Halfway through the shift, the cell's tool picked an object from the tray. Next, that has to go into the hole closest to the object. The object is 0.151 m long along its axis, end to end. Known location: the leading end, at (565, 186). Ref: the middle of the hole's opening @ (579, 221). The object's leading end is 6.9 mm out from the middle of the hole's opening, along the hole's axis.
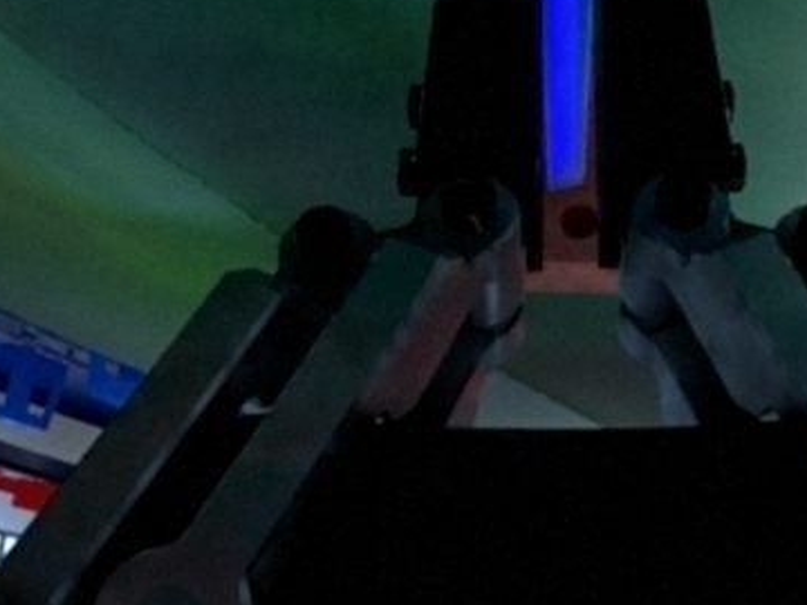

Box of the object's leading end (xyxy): [548, 179, 583, 192]
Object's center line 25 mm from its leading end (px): (566, 142)
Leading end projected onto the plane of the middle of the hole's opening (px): (562, 197)
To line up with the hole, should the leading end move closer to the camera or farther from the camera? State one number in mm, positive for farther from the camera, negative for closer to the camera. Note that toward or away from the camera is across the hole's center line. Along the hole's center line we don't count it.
-4.8
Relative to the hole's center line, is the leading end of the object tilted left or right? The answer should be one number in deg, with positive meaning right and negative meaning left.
6.0
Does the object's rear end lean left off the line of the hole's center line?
Yes
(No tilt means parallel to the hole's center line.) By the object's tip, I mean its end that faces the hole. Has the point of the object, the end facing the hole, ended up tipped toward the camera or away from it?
Away from it
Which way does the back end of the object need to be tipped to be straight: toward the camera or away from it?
The back end needs to be tipped away from the camera.
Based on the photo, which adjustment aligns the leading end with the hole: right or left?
Right
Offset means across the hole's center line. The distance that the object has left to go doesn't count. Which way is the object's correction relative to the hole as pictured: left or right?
Right
